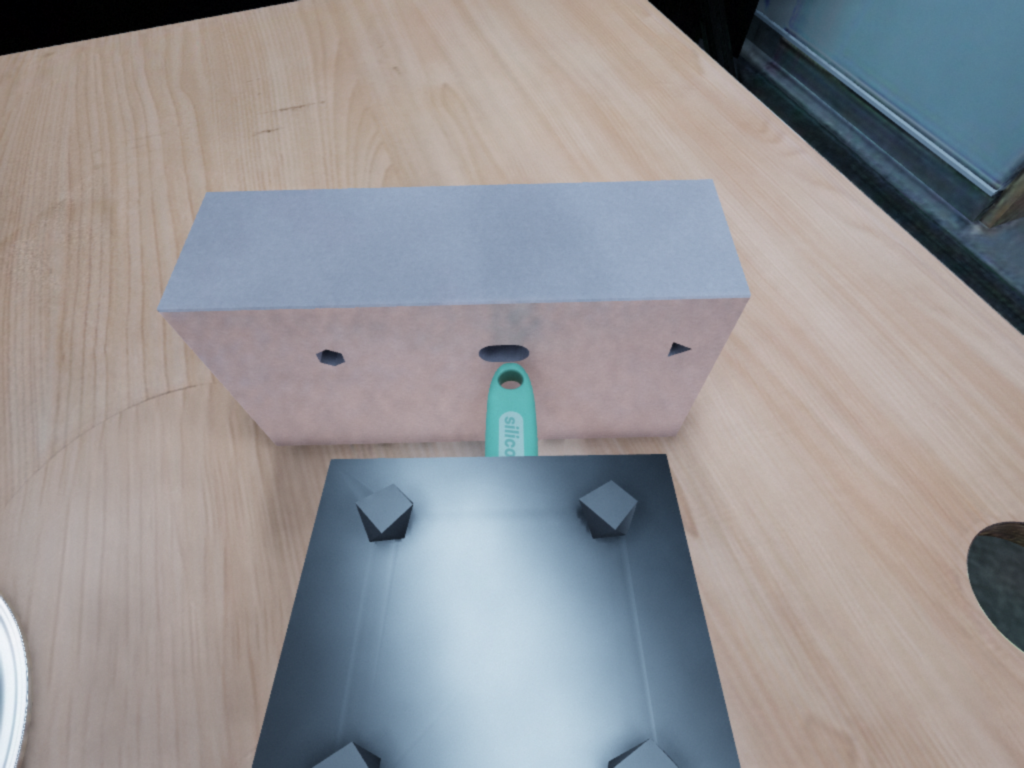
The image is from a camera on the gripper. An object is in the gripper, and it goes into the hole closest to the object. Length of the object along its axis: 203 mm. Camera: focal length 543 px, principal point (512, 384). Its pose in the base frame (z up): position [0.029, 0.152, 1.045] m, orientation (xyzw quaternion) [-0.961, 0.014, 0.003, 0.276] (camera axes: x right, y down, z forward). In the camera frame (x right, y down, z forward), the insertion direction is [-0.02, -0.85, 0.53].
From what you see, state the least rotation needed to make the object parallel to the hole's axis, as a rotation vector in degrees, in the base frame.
[6, 0, 0]
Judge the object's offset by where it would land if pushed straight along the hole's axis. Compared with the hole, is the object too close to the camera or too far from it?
Too far
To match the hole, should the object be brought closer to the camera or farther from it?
Closer
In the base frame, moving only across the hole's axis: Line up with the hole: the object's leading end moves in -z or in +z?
+z
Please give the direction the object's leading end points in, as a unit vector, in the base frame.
[0.01, 1.00, -0.10]
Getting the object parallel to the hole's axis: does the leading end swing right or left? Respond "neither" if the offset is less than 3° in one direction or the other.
neither
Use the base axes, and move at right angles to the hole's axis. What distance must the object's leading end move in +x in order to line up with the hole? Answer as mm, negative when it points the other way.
-2.0
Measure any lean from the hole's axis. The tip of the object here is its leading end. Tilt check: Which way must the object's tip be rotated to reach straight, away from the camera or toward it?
The tip must be rotated 6° toward the camera.
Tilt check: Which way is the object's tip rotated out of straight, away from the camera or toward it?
The tip is rotated 6° away from the camera.
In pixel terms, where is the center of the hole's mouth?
(504, 353)
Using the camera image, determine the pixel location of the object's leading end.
(510, 365)
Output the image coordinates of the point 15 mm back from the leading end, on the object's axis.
(511, 403)
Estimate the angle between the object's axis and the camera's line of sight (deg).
50
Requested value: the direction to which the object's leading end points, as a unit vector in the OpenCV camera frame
[-0.01, -0.79, 0.61]
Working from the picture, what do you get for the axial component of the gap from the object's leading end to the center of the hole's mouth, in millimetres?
2.6
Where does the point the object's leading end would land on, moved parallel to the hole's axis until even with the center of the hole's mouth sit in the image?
(510, 358)
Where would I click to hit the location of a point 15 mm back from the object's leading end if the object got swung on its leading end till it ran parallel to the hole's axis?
(511, 406)
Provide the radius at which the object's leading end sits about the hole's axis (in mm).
3.3
